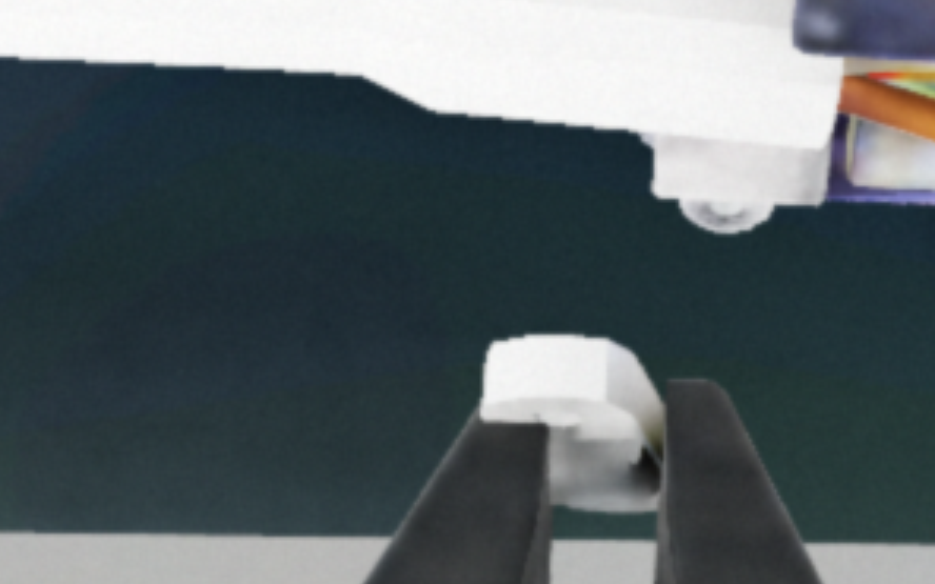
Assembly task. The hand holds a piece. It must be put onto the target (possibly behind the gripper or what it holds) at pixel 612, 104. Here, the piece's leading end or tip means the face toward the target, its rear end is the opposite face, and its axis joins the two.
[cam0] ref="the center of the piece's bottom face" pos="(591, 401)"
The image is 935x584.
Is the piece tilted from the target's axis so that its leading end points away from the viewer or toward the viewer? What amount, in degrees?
Toward, 14 deg

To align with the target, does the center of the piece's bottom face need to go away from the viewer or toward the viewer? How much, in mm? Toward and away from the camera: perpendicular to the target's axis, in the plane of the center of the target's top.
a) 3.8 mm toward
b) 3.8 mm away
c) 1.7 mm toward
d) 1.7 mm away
a
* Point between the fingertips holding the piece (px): (607, 462)
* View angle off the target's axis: 50 deg
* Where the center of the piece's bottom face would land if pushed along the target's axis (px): (611, 145)
